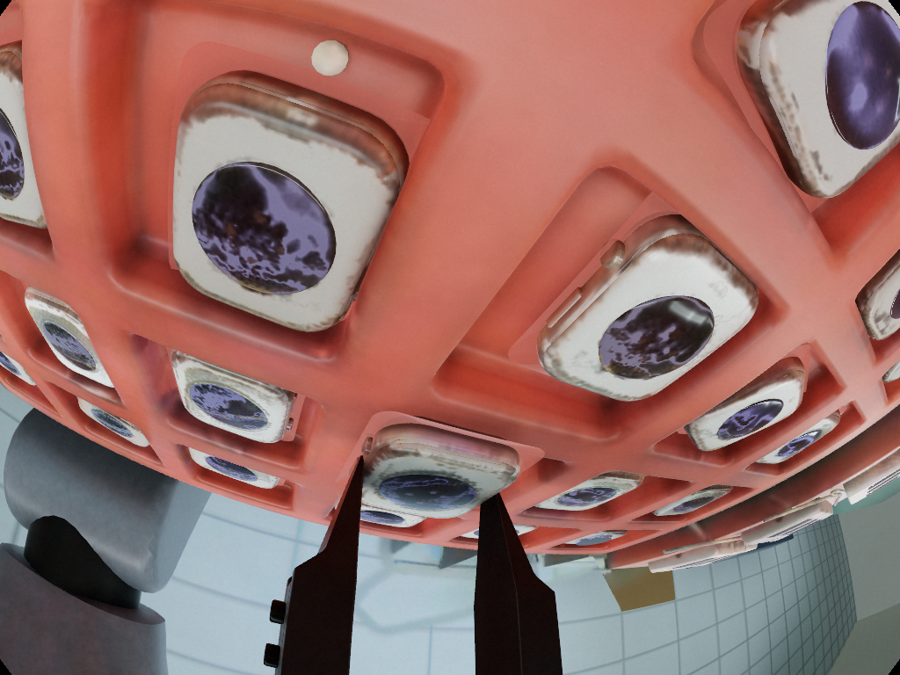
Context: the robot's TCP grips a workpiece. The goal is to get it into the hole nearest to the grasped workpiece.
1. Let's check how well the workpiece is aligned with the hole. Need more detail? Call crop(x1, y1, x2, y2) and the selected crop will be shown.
crop(170, 90, 650, 570)
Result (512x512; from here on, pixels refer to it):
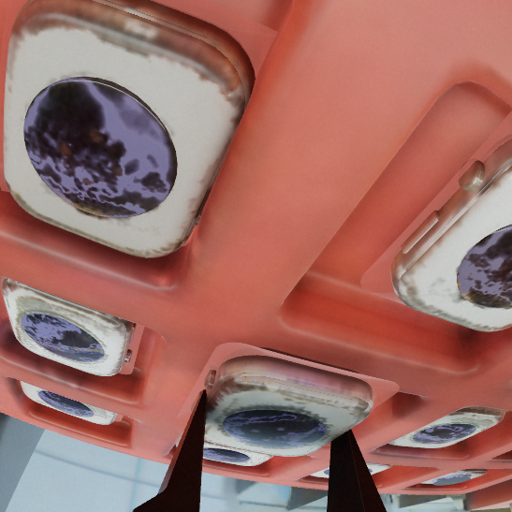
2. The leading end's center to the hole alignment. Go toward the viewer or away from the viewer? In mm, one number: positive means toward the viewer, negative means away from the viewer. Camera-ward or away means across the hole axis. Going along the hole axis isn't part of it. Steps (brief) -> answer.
Leading end at (276, 395), hole at (300, 415)
Gap along the axis ≈ 2.4 mm
Pushed straight in, it lands at (277, 387)
Its miss has a component of 26.1 px toward the viewer
Scale that way ≈ 1.24 px/mm
Offset = 26.1 / 1.24 = 21.0 mm
Answer: -21.0
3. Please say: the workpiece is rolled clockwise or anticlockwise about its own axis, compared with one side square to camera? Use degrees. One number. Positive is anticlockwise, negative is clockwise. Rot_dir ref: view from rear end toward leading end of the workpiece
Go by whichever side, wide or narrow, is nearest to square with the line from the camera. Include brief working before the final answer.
Across its leading end, its midline runs from (205, 377) to (341, 409)
Square to the camera, that would run from (203, 390) to (350, 398)
So it's rolled about 21° clockwise
Answer: -21
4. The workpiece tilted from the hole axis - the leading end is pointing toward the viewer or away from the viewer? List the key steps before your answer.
Leading end at (276, 395)
10 mm back along its center line: (274, 430)
If it were straight, that would be at (274, 431)
The difference has a component of 0.8 px toward the viewer
At about 1.15 px/mm, that's 0.8 / 1.15 = 0.7 mm
Its rear end leans asin(0.7 / 10) = 4° that way, so its leading end points away from the viewer
Answer: Away
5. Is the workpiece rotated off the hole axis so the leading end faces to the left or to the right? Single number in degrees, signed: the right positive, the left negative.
-1
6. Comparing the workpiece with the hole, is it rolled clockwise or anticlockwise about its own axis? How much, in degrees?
0°
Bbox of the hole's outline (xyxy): [190, 356, 433, 447]
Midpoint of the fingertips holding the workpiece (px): (275, 409)
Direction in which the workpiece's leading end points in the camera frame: [0.02, -0.71, 0.71]
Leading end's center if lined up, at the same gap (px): (300, 422)
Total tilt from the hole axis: 4°
